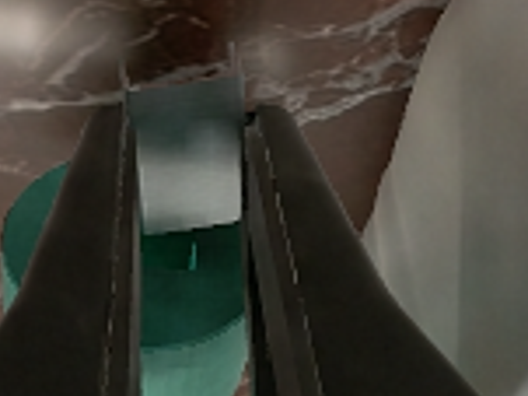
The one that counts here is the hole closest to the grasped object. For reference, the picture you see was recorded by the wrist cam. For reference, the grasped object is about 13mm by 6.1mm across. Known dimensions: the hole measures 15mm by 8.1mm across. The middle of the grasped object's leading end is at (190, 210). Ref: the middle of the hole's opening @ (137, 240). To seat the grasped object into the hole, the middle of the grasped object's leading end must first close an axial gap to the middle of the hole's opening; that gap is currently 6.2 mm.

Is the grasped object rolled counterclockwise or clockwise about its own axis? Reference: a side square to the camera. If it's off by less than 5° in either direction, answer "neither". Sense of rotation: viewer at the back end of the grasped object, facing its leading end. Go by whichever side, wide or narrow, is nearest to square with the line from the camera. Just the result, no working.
counterclockwise

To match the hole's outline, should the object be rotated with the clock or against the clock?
with

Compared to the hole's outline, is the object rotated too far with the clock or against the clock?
against

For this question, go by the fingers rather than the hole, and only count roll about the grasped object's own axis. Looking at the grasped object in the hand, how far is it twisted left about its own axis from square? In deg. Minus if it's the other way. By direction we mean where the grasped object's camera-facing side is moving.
-8

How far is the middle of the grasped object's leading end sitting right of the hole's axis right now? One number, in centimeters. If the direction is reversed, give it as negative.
0.60

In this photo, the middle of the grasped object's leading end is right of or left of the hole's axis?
right

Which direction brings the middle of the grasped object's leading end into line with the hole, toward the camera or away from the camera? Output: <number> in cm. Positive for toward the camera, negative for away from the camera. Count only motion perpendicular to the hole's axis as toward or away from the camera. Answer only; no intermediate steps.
0.08

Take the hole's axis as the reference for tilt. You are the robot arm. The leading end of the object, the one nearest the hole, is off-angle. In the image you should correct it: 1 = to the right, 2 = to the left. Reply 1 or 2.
2

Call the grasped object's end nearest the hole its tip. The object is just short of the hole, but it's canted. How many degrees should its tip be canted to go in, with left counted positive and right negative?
+9°

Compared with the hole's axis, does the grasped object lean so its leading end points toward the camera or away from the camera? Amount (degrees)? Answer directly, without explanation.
away, 1°

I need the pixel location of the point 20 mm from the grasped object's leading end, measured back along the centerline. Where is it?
(182, 87)

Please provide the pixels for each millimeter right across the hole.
7.9

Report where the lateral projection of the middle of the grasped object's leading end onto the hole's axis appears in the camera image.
(140, 208)

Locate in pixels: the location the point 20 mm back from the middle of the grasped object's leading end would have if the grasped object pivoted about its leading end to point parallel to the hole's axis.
(209, 88)

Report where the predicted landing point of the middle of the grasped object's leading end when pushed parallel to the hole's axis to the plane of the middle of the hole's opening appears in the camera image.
(184, 242)
